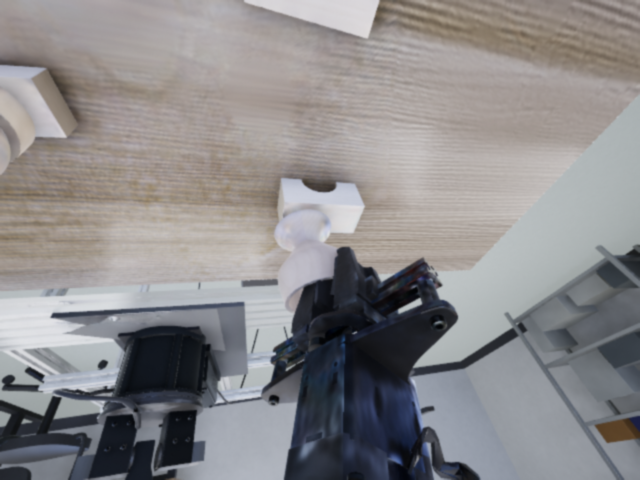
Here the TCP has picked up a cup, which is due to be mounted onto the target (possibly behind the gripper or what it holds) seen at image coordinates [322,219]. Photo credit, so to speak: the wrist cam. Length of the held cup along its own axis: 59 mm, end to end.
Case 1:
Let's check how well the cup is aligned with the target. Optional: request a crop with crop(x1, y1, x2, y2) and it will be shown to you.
crop(190, 150, 380, 340)
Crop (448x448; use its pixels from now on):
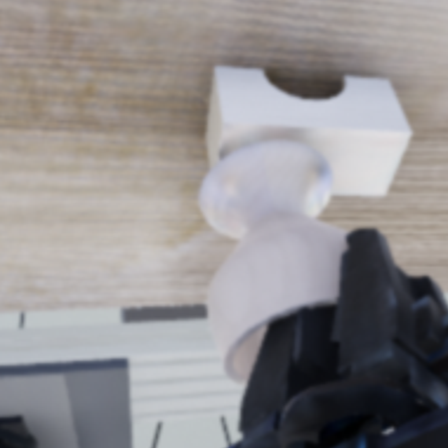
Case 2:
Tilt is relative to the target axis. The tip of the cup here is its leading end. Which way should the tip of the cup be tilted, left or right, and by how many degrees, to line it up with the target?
Right, 4 degrees
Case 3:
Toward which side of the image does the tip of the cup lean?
Left
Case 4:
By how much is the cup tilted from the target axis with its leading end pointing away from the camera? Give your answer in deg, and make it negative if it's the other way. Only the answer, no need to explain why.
-3
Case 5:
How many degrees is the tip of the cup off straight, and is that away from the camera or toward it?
3°, toward the camera
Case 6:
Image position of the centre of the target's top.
(311, 163)
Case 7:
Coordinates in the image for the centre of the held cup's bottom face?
(266, 187)
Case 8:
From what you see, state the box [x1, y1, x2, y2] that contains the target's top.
[211, 121, 413, 197]
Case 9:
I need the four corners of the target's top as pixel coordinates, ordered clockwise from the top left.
(222, 121), (413, 132), (385, 197), (211, 193)
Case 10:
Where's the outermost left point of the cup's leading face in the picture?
(200, 205)
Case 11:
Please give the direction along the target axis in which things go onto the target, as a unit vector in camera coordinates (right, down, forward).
[-0.17, -0.73, 0.66]
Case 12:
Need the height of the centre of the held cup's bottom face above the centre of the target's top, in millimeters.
4
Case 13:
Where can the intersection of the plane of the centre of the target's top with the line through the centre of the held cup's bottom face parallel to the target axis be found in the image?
(264, 178)
